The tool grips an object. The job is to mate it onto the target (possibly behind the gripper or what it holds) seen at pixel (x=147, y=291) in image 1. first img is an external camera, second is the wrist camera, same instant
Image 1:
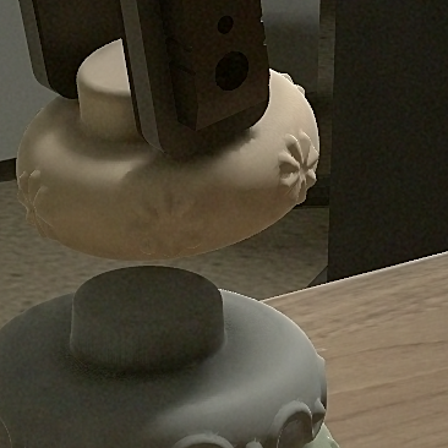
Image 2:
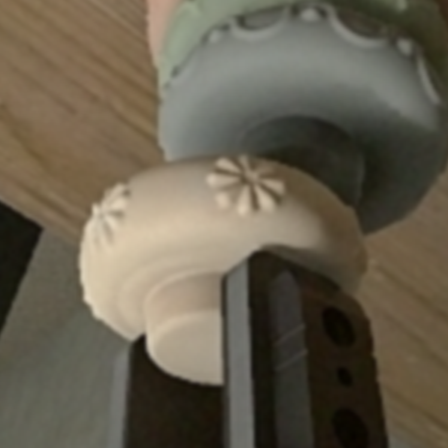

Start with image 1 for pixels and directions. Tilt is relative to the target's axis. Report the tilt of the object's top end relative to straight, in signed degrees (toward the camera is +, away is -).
+6°
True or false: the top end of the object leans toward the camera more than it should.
True
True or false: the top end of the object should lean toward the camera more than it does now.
False
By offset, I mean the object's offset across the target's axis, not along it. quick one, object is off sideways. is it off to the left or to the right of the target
to the right
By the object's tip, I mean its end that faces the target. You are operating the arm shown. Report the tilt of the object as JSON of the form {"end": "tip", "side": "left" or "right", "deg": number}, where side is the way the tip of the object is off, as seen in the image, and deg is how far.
{"end": "tip", "side": "right", "deg": 9}
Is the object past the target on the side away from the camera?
Yes
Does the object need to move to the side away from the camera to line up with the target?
No
